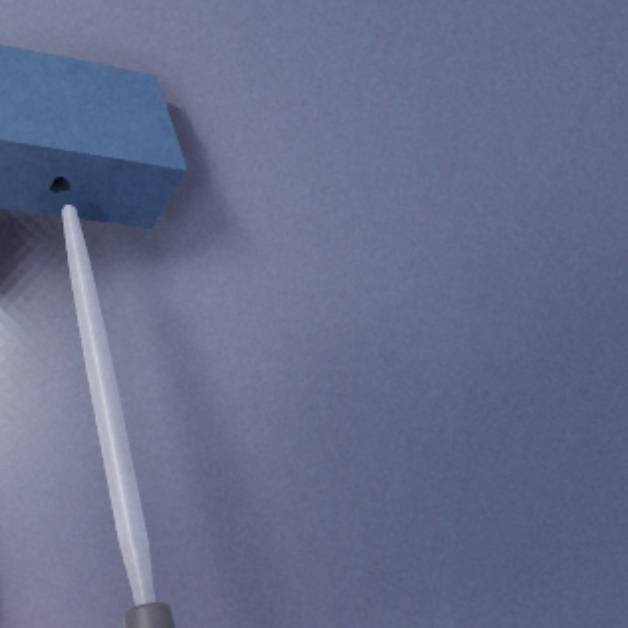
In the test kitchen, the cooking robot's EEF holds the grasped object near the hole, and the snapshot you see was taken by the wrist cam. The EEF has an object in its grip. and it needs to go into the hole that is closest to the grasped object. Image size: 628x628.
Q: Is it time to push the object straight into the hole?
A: No. Tilt the object's tail end 11° to the near side, pivoting on its leading end. Move the object 0.6 mm to the far side. Then guide it straight in.
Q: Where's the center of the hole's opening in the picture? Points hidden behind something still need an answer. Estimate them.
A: (61, 185)
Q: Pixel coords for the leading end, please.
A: (67, 208)
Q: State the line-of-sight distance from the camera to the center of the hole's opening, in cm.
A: 20.5 cm
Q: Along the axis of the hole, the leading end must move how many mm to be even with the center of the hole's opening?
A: 8.8 mm
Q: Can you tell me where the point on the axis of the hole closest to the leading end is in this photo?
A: (66, 210)
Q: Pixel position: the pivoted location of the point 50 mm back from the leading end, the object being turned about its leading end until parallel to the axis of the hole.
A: (98, 386)
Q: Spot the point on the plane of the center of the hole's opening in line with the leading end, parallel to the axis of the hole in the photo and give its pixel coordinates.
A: (63, 183)
